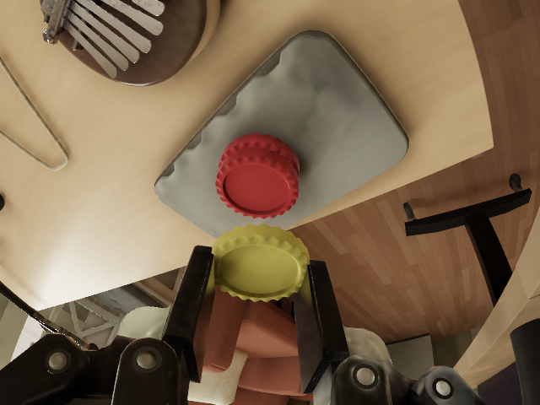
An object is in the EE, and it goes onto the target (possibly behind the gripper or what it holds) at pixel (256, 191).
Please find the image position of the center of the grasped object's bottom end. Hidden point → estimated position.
(259, 260)
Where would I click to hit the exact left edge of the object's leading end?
(210, 253)
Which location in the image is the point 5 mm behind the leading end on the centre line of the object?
(258, 272)
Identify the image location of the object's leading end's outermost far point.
(254, 288)
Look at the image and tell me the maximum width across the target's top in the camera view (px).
84 px
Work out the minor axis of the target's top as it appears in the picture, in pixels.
61 px
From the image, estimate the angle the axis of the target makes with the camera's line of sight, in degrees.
44°
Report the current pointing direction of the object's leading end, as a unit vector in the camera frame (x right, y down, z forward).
[0.02, -0.60, 0.80]
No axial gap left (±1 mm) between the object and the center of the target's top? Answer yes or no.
no
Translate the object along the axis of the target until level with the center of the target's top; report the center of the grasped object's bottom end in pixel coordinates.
(268, 200)
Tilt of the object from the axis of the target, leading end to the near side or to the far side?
far side
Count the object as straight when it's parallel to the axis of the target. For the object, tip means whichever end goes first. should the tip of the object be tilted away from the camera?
no
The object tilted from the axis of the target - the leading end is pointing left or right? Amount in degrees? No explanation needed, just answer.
left, 3°
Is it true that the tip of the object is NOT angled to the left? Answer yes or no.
no
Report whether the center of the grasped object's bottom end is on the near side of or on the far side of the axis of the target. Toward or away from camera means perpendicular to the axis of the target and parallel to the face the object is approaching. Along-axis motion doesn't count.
far side
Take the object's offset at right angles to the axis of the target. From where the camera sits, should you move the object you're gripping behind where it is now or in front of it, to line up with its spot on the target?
In front
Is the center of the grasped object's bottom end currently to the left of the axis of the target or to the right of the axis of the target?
right
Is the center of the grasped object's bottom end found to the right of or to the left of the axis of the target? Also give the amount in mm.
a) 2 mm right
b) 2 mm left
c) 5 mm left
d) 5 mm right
d
